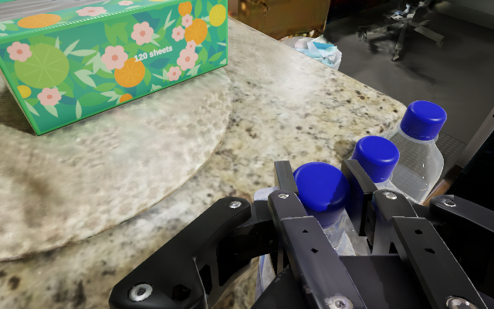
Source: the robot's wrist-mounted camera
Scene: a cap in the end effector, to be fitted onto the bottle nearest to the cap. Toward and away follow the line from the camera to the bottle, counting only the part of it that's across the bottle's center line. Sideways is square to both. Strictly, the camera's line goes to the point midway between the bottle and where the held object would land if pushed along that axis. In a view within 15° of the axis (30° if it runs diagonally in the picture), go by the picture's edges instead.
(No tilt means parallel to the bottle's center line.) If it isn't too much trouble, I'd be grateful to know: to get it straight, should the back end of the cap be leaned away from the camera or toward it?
Away
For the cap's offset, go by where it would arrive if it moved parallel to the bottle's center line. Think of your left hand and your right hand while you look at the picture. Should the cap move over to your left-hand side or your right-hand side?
It should move over to the right-hand side.
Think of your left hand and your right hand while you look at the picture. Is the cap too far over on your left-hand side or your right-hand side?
It's too far over on the left-hand side.
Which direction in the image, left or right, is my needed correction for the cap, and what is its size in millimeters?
Right, 7.5 mm
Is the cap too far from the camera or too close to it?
Too close to the camera, by 4.4 mm.
